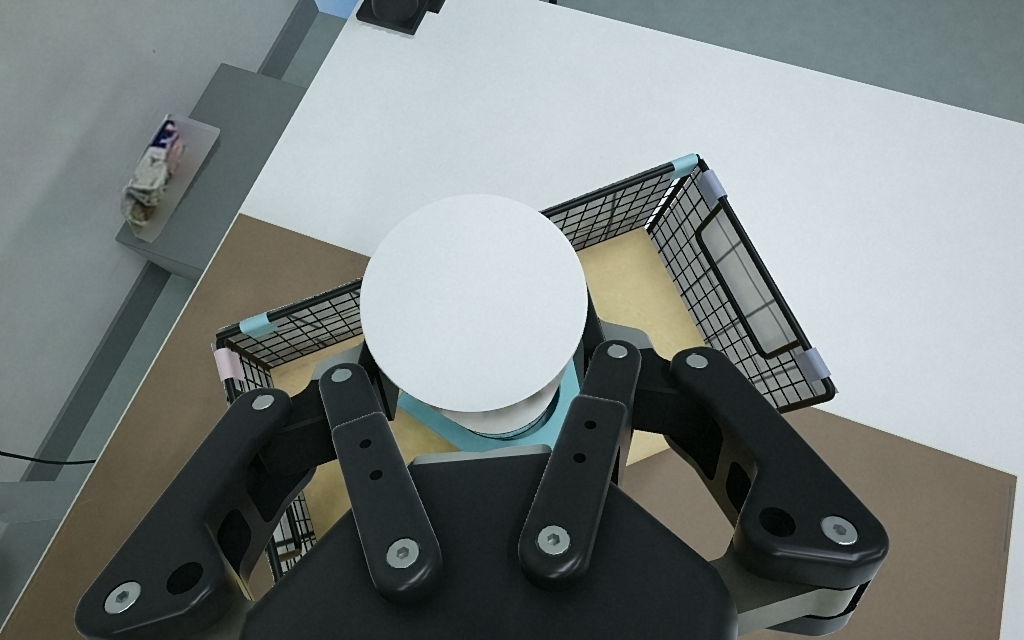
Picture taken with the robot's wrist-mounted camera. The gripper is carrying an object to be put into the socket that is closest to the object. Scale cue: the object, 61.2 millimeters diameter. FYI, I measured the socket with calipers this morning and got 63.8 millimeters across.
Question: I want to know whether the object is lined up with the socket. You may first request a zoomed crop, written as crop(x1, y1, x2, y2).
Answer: crop(430, 200, 730, 500)
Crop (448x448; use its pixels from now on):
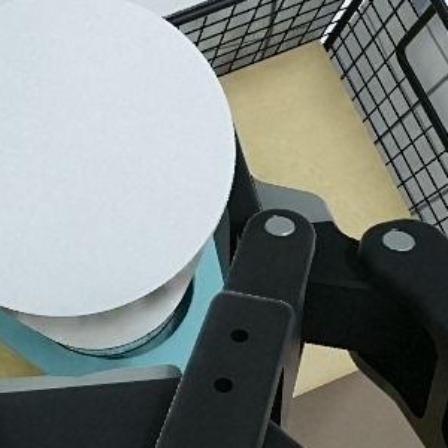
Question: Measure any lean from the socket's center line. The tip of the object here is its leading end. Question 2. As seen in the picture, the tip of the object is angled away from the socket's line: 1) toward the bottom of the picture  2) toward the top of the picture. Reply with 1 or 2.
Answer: 2
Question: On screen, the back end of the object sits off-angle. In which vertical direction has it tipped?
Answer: Down
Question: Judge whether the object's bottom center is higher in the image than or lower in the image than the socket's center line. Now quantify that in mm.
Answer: 1 mm lower
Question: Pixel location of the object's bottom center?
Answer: [103, 275]
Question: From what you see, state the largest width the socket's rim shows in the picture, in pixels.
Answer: 161
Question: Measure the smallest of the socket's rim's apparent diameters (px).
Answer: 159
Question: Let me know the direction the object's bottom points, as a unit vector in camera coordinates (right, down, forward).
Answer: [0.01, 0.24, 0.97]
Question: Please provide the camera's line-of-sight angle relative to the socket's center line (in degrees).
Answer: 9
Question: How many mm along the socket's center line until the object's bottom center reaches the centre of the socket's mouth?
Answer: Unclear when looking along the axis: about 0 to 16 mm. A look from the side would help.
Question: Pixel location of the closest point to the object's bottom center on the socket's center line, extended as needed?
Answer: [113, 272]
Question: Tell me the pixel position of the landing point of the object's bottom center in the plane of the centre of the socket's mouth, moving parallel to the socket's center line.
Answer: [104, 280]
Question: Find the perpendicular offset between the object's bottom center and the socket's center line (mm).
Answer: 4
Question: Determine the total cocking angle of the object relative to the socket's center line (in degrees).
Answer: 2
